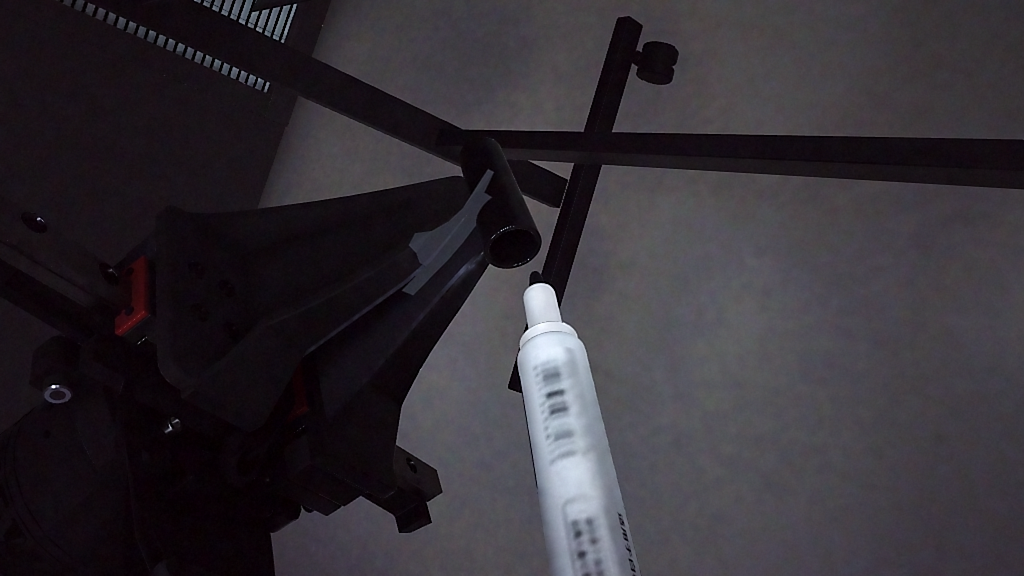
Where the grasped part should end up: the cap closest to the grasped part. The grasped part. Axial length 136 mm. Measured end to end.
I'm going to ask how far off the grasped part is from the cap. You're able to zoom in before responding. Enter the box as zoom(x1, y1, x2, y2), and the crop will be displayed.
zoom(410, 170, 620, 380)
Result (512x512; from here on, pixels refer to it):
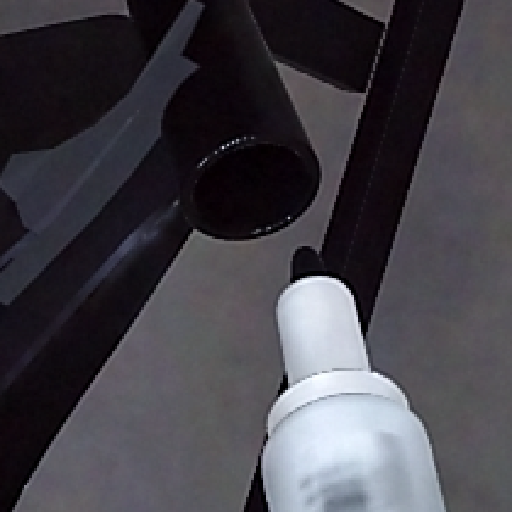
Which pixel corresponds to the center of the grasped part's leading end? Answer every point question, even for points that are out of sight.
(303, 250)
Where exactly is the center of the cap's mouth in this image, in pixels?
(252, 190)
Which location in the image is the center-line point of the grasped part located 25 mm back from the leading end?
(341, 437)
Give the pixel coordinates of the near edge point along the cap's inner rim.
(236, 151)
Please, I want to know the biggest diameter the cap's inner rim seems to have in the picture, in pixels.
120 px
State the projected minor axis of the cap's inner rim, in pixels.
82 px
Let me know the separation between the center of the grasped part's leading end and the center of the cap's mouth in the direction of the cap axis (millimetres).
7 mm
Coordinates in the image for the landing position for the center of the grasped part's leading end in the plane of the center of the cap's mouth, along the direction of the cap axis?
(284, 199)
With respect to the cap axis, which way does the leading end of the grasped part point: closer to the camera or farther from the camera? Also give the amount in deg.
farther, 6°
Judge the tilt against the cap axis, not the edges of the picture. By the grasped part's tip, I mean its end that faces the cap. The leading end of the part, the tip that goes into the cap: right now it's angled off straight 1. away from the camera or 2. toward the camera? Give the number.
1
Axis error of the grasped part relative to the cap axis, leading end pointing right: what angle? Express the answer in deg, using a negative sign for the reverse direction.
6
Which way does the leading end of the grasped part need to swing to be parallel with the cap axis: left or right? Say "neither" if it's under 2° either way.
left
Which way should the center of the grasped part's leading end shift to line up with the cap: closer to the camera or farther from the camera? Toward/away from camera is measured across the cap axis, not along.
closer
